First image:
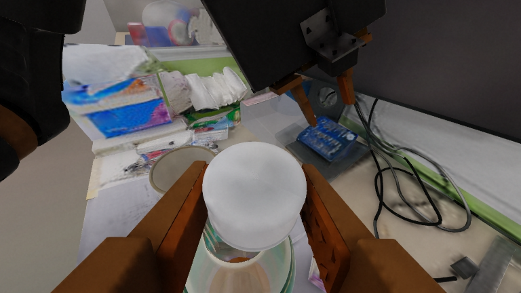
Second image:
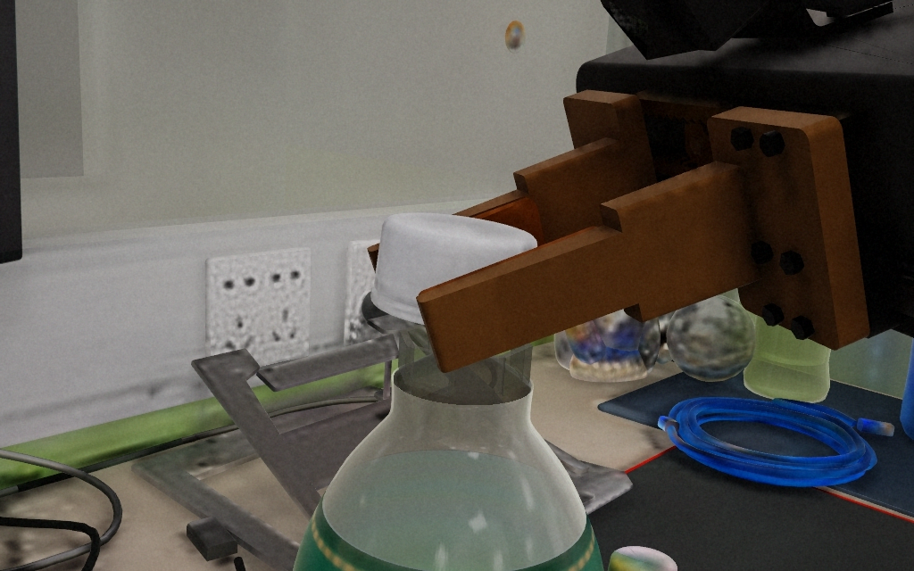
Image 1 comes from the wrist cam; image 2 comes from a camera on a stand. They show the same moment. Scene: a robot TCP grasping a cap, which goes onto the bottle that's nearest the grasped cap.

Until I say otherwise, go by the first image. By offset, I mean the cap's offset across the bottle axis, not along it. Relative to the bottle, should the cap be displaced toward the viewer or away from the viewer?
Toward the viewer
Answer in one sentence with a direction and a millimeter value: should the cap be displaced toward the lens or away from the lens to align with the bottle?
It should be displaced 1.4 mm toward the lens.
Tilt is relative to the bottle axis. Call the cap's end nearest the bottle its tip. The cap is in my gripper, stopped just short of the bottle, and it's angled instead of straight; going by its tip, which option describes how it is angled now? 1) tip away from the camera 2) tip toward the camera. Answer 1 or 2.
1
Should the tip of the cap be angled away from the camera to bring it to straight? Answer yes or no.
no
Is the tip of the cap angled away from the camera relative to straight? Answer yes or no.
yes
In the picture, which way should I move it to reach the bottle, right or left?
left
